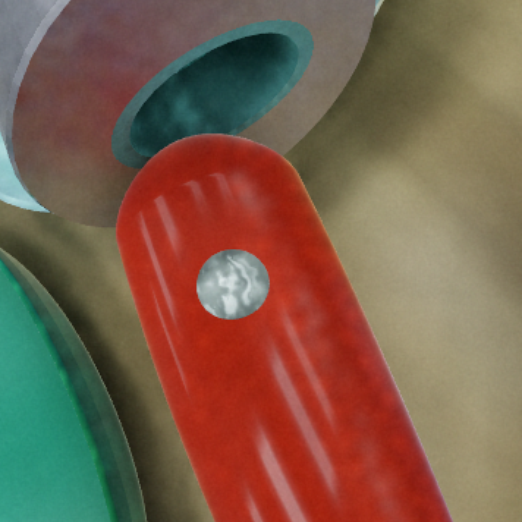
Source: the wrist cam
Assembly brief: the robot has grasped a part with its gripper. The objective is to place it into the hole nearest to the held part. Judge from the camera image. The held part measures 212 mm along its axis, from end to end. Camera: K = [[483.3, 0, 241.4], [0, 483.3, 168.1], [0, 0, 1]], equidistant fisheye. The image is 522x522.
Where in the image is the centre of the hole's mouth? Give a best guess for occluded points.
(218, 97)
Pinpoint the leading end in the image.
(182, 142)
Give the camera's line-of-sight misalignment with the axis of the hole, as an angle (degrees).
55
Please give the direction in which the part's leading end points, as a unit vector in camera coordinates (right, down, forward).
[-0.35, -0.81, 0.47]
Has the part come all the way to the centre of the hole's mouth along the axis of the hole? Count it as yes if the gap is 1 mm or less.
yes
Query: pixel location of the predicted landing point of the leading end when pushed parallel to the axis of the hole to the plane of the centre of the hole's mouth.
(180, 139)
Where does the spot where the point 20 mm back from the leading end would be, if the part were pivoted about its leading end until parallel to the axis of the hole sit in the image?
(299, 312)
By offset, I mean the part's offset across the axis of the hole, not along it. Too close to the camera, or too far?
Too far.
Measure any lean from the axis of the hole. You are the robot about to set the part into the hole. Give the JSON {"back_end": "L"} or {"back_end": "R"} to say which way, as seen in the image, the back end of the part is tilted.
{"back_end": "L"}
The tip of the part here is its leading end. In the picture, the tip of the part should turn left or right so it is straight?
left
